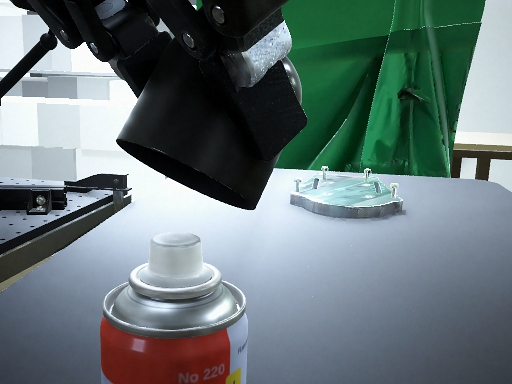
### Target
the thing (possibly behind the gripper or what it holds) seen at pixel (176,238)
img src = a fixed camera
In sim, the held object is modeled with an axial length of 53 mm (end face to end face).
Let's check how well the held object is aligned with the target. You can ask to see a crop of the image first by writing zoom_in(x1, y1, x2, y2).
zoom_in(90, 50, 320, 280)
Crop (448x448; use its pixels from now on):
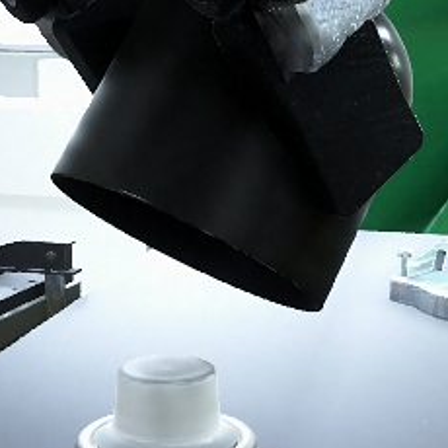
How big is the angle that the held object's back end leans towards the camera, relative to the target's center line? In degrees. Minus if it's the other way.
-18.9
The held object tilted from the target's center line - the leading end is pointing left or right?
left
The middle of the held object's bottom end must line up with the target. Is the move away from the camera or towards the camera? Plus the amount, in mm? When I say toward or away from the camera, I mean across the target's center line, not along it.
towards, 0.3 mm
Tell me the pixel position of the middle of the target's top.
(167,366)
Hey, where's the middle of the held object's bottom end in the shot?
(186,246)
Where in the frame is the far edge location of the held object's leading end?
(167,256)
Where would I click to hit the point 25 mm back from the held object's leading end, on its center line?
(249,122)
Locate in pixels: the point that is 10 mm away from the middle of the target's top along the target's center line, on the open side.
(167,312)
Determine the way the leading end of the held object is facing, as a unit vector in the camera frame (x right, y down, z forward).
[-0.42, 0.89, -0.16]
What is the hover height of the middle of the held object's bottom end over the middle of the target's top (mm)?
21.7 mm
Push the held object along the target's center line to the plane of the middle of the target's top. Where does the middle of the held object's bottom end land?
(185,366)
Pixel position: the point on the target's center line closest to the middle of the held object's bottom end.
(168,247)
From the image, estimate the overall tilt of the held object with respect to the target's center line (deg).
31.6 degrees
